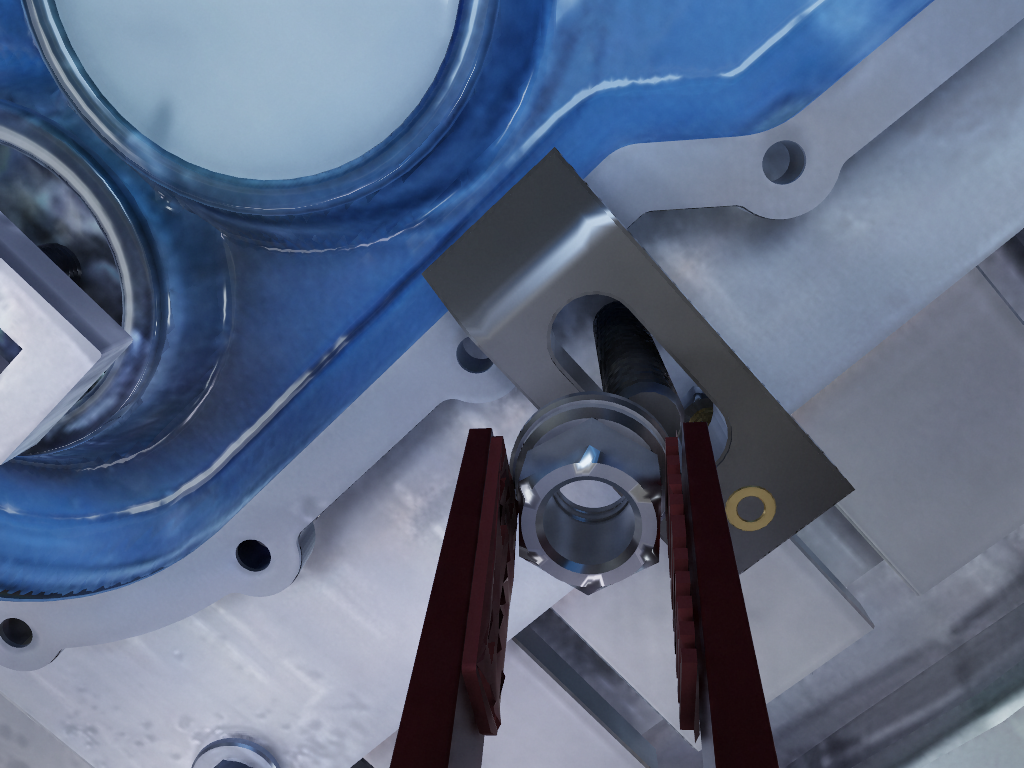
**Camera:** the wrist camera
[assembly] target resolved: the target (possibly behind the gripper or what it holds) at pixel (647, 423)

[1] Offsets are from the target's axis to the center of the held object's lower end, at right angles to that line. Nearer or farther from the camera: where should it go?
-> nearer

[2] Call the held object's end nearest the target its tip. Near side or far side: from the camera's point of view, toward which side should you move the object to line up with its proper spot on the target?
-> Near side

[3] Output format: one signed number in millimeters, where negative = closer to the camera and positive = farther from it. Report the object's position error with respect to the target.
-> 7

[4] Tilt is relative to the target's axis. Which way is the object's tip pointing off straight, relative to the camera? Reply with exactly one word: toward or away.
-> away

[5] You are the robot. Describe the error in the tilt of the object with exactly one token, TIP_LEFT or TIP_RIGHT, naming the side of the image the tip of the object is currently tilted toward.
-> TIP_RIGHT

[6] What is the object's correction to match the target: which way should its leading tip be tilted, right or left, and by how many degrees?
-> Left, 3 degrees

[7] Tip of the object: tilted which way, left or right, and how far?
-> 3° to the right

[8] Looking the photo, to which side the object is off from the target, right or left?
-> Left

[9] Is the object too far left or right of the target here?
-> left
